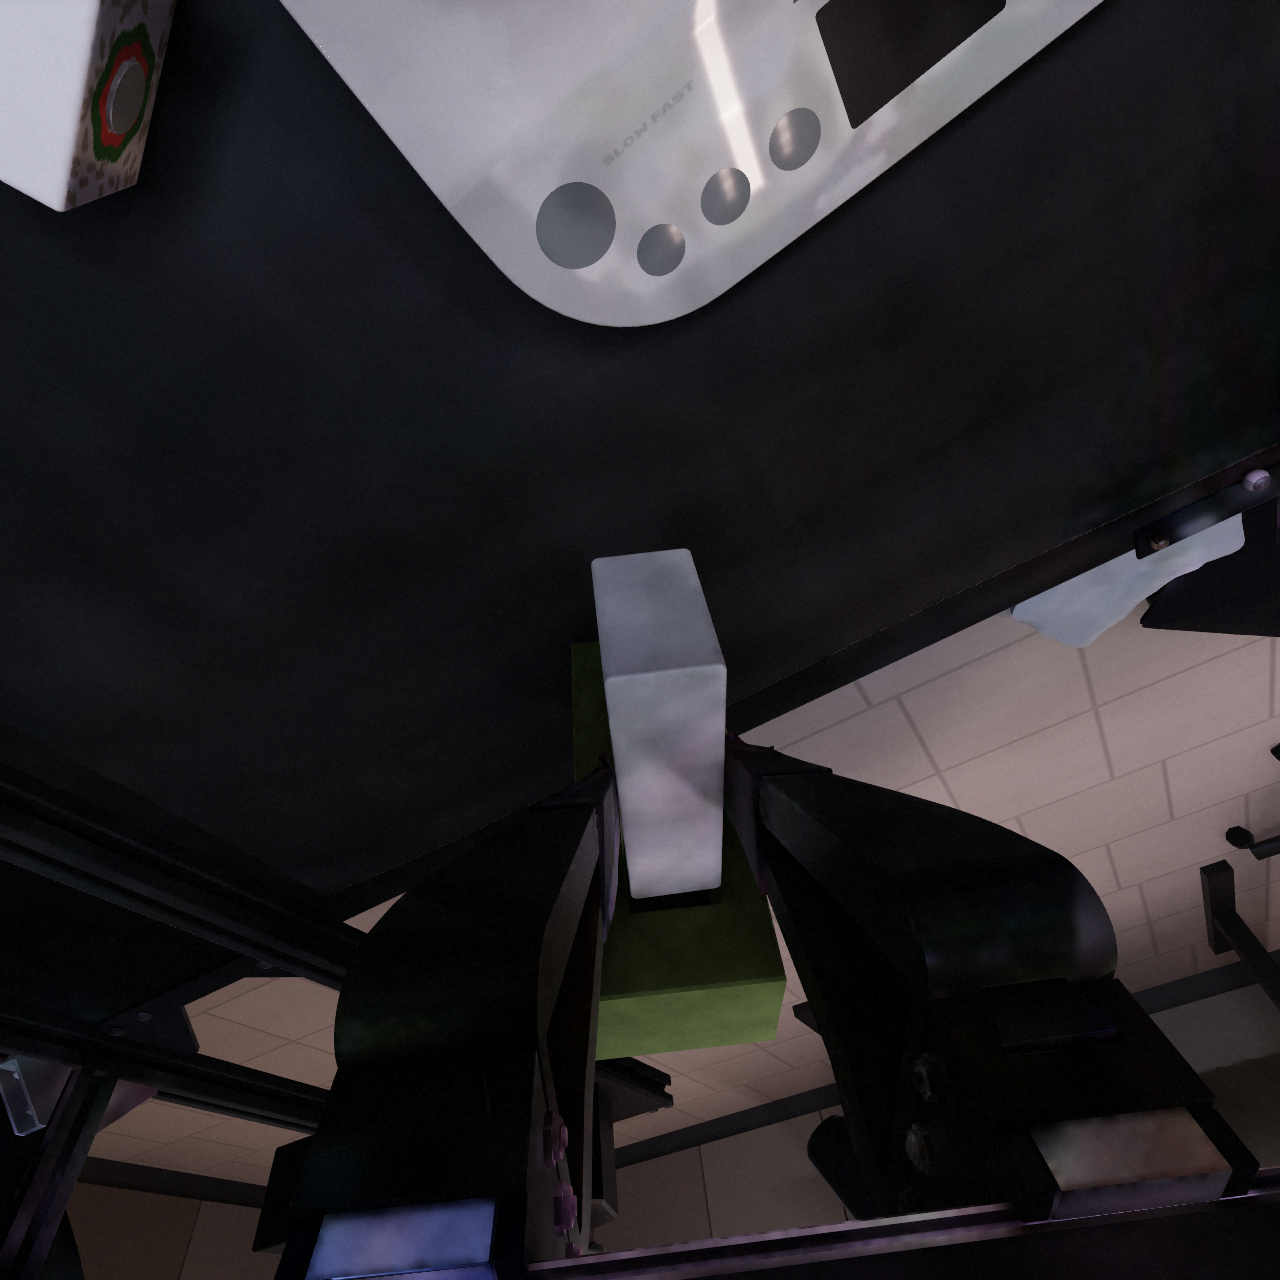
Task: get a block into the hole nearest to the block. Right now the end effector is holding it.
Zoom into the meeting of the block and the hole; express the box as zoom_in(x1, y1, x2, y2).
zoom_in(430, 520, 860, 950)
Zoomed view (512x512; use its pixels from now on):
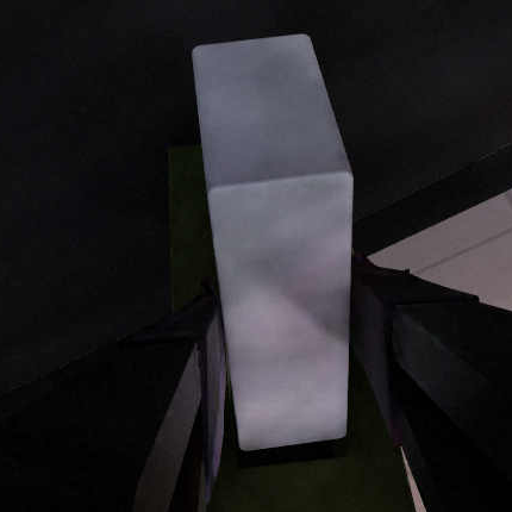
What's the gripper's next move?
Move the block 2.1 mm toward the camera. Then guide it straight in.
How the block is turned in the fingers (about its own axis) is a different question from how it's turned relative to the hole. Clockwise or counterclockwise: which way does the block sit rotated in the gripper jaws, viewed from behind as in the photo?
Counterclockwise
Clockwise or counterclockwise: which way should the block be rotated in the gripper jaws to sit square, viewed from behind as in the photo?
Clockwise
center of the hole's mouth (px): (279, 377)
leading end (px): (280, 365)
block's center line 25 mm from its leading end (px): (275, 286)
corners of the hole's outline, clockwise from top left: (222, 309), (318, 299), (347, 456), (234, 468)
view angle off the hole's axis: 33°
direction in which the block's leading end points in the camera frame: [0.06, 0.76, 0.64]
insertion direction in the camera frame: [0.05, 0.75, 0.66]
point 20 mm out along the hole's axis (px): (277, 317)
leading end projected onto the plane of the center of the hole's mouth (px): (280, 368)
